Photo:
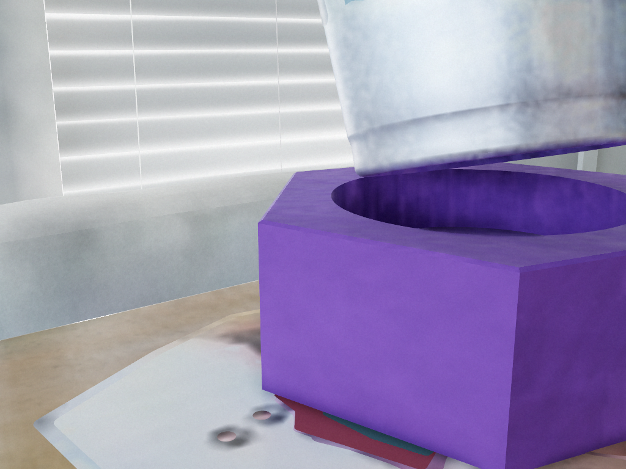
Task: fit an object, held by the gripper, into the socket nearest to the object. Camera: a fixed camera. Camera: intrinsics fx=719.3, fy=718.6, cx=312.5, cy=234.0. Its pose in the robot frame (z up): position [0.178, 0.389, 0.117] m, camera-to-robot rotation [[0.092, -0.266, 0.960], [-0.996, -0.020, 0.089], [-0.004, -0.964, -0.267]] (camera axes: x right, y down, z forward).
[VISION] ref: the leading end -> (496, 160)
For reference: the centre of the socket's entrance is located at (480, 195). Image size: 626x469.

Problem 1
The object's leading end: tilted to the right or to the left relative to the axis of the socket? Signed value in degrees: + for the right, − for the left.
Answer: 10
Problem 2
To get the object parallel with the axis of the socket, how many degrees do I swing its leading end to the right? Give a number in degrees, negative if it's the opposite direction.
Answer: -10
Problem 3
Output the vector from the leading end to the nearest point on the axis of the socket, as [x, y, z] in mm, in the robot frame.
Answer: [-0.1, 3.4, 0.0]
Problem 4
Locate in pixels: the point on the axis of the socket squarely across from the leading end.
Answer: (482, 160)
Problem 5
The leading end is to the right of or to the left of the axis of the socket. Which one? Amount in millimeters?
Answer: 3.3 mm right
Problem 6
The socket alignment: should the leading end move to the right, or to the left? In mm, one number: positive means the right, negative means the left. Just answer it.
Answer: -3.3
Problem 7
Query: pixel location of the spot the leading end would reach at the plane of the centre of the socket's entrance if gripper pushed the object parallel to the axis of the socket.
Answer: (494, 196)
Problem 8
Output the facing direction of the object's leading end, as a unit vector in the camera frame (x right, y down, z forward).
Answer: [0.12, 0.99, 0.05]
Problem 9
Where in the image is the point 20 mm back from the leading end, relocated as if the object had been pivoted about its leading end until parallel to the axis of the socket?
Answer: (502, 74)
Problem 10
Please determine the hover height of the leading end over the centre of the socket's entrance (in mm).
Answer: 8.6
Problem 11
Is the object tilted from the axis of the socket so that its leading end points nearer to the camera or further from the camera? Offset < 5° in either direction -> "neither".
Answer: nearer
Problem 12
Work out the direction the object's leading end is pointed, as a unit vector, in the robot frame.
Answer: [-0.21, -0.14, -0.97]
